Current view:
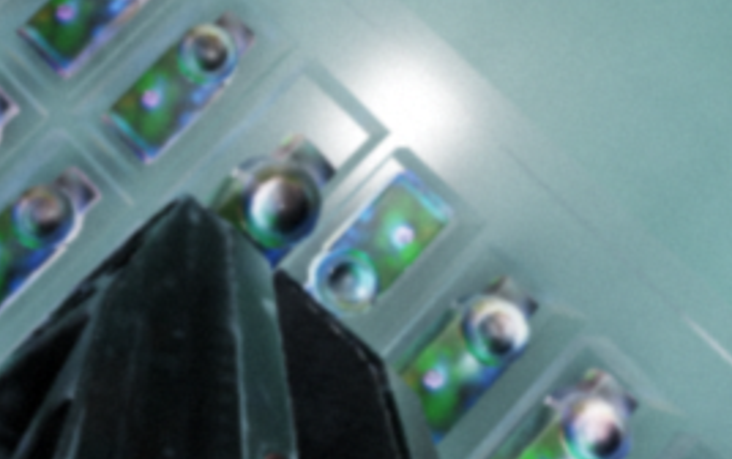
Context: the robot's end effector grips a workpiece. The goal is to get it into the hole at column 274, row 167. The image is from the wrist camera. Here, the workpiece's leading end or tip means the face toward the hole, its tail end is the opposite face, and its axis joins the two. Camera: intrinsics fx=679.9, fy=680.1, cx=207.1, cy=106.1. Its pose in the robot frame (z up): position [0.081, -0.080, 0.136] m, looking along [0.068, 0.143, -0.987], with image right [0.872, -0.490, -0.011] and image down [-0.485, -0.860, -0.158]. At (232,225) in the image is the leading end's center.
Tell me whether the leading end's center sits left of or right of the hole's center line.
left

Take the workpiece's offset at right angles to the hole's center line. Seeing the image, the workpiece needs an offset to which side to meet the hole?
The right

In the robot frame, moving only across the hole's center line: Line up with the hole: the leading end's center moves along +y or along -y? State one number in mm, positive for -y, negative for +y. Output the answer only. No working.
-5

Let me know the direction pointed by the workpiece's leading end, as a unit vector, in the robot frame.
[-0.12, 0.34, -0.93]

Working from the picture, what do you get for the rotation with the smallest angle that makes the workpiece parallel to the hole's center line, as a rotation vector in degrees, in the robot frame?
[-20, -7, 0]

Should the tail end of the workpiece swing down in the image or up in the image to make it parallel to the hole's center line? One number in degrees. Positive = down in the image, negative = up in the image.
-14

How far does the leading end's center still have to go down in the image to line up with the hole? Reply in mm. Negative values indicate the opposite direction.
-10

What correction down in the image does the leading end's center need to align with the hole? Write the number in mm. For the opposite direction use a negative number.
-10

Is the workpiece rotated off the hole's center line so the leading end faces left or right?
left

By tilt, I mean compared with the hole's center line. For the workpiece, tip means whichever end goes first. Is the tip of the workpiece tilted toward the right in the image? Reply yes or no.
no

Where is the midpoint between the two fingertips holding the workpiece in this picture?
(225,240)

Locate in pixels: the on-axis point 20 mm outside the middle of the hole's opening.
(285,159)

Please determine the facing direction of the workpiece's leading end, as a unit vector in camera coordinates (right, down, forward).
[-0.26, -0.08, 0.96]

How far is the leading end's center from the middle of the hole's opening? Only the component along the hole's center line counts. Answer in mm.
Unclear from nearly end-on: probably 22 to 36 mm. A look from the side would help.

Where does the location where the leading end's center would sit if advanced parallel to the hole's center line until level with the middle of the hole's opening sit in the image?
(228,223)

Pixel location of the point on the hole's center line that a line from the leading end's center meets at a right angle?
(288,156)
